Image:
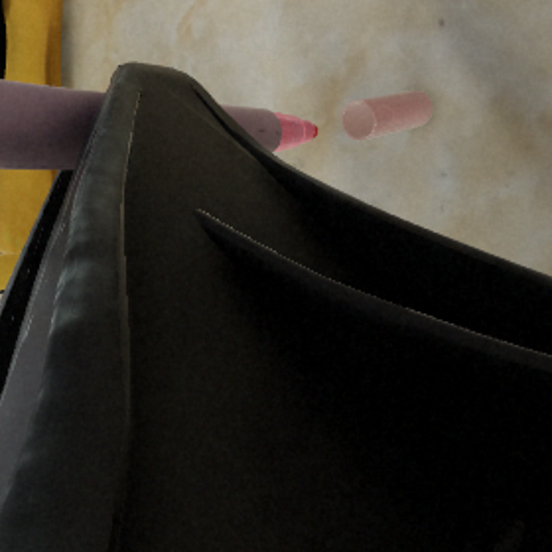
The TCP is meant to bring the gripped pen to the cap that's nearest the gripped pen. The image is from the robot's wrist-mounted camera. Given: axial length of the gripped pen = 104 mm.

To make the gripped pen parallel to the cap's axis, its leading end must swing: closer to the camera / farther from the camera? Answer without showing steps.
Closer

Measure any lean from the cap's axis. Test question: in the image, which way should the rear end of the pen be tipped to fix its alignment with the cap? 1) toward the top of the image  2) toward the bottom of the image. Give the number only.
2

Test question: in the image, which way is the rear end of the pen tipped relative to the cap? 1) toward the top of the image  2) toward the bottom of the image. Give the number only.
1
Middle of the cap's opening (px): [358, 120]
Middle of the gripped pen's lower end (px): [314, 131]
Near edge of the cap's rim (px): [373, 117]
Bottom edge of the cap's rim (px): [361, 138]
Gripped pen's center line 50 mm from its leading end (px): [193, 133]
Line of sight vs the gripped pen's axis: 27°
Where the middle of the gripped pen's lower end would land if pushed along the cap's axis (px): [360, 121]
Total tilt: 11°
